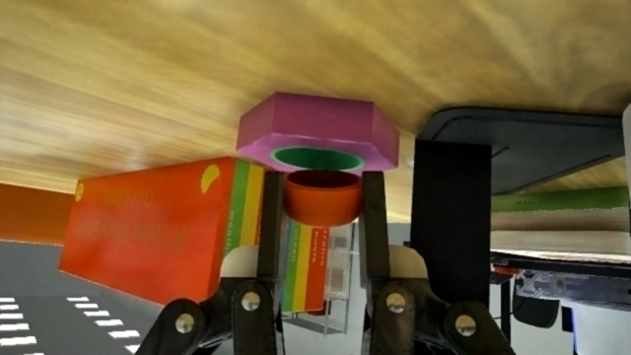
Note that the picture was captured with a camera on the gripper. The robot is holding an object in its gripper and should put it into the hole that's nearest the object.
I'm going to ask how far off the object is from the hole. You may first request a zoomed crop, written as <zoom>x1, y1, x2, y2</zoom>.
<zoom>190, 30, 440, 280</zoom>
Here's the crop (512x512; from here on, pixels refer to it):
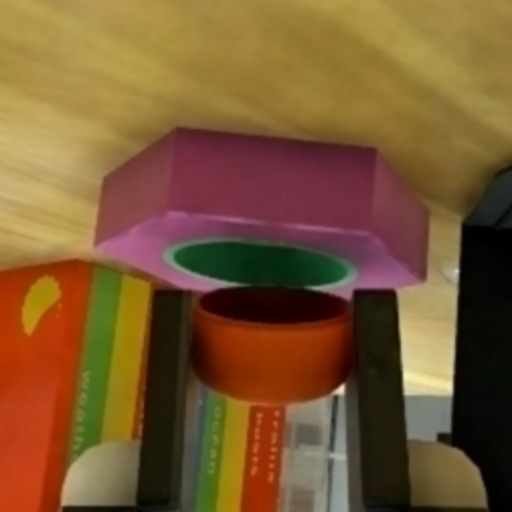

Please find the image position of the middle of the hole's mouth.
[260, 267]

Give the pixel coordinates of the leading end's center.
[272, 303]

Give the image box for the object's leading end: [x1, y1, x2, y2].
[187, 283, 358, 327]

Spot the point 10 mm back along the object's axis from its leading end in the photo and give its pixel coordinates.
[270, 357]

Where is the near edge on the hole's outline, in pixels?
[261, 243]

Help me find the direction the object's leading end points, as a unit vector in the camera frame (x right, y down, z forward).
[0.03, -0.97, -0.25]

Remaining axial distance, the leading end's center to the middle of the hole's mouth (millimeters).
11.1 mm

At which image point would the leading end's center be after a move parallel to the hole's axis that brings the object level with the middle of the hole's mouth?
[278, 242]

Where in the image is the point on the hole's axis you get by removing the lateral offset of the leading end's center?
[255, 321]

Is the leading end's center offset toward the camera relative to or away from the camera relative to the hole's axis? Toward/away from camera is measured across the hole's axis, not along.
toward

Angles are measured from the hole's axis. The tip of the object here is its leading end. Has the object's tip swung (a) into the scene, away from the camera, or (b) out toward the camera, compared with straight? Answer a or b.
b

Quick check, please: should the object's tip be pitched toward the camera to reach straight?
No

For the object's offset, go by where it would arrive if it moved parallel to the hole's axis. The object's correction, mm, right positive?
-2.9 mm

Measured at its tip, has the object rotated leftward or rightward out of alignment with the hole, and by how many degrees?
Leftward, 3°

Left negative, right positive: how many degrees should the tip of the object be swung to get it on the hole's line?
3°
